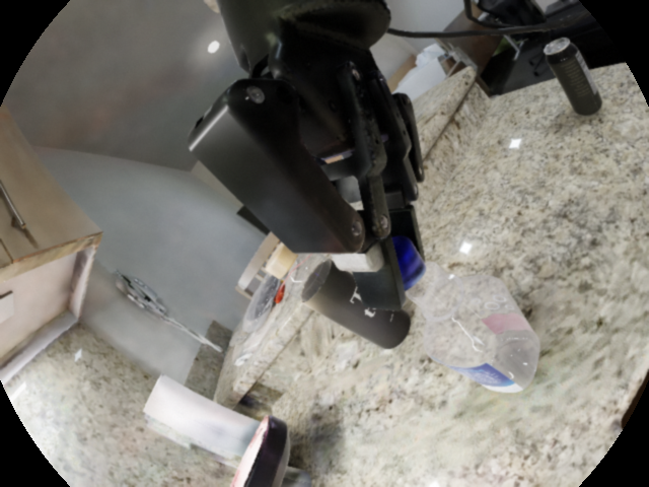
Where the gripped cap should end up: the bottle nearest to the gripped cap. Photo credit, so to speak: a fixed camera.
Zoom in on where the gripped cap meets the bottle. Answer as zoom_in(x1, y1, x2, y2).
zoom_in(340, 230, 470, 360)
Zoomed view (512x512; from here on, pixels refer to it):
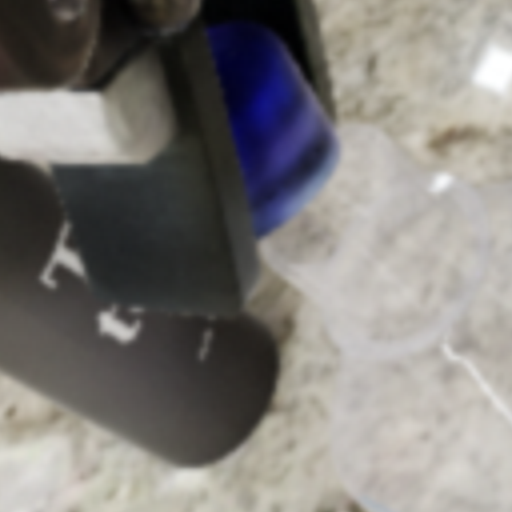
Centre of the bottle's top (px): (324, 198)
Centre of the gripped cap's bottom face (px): (242, 195)
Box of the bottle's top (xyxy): [258, 122, 396, 277]
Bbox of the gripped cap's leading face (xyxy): [145, 128, 342, 268]
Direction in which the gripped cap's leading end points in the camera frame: [0.55, 0.83, 0.10]
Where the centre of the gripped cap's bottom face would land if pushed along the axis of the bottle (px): (299, 239)
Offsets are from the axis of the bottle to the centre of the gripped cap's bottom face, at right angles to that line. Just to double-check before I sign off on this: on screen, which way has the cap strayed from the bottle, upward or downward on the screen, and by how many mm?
Downward, 6.9 mm
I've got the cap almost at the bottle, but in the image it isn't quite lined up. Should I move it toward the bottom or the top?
top
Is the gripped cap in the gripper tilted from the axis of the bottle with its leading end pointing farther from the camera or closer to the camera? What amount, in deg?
11° closer
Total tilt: 22°
